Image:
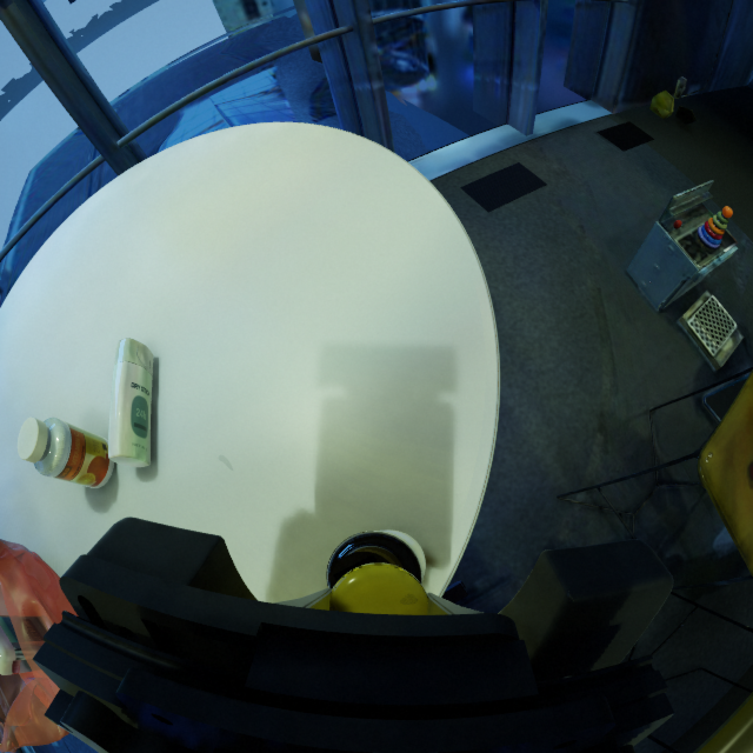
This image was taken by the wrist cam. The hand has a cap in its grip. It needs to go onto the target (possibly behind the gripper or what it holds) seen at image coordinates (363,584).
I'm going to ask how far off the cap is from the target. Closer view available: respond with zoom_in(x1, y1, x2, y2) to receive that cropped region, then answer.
zoom_in(270, 500, 450, 680)
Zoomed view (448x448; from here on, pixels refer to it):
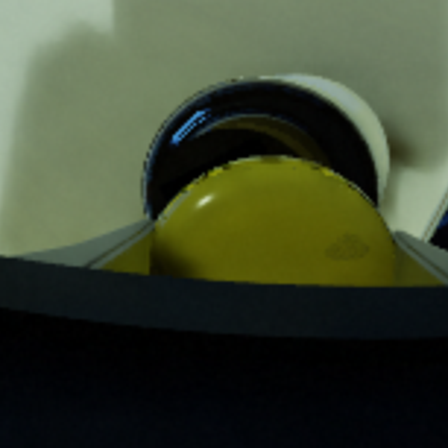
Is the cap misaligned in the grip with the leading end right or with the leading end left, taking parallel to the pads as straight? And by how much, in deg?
0.0°
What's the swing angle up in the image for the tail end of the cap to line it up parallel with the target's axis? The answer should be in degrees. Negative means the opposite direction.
-0.4
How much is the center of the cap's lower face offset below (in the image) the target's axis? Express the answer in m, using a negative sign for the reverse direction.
0.0084
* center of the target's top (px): [235, 210]
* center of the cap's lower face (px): [271, 267]
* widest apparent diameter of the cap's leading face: 237 px
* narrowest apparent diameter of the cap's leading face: 217 px
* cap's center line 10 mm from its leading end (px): [271, 279]
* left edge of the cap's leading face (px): [153, 264]
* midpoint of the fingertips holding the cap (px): [266, 246]
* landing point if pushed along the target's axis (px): [280, 255]
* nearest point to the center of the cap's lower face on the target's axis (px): [223, 219]
